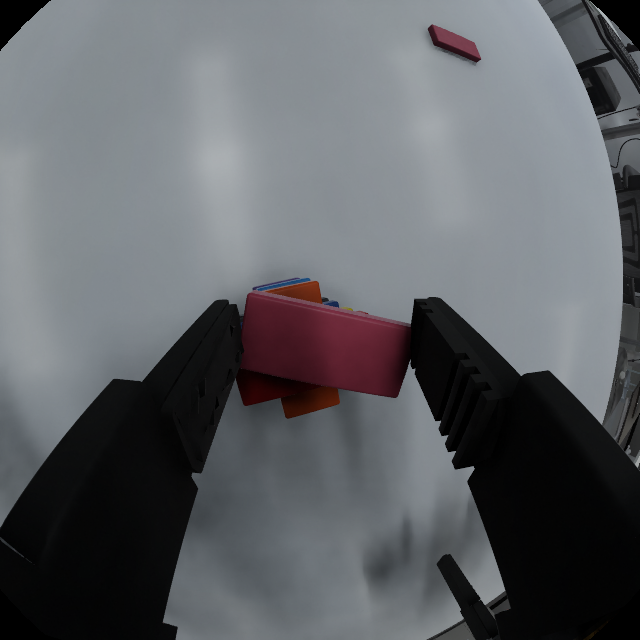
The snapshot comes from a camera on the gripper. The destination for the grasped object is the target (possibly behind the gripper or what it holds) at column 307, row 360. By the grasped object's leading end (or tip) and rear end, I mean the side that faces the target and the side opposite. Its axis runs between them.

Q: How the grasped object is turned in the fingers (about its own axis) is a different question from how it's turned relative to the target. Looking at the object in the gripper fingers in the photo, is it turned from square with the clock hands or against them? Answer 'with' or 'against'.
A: with

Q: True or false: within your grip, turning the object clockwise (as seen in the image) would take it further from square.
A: True

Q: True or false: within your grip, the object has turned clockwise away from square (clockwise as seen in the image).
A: True

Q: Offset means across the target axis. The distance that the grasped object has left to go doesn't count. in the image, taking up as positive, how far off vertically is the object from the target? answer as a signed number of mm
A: +7 mm

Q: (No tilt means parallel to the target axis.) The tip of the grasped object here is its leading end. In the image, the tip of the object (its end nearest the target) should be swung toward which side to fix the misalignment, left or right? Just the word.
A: left

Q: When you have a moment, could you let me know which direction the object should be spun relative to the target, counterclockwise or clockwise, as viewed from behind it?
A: Counterclockwise

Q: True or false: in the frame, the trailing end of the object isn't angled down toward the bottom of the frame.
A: False

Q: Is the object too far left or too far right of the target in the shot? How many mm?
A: Right, 4 mm

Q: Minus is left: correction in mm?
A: -4 mm

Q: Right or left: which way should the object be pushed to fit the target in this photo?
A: It should be pushed to the left.
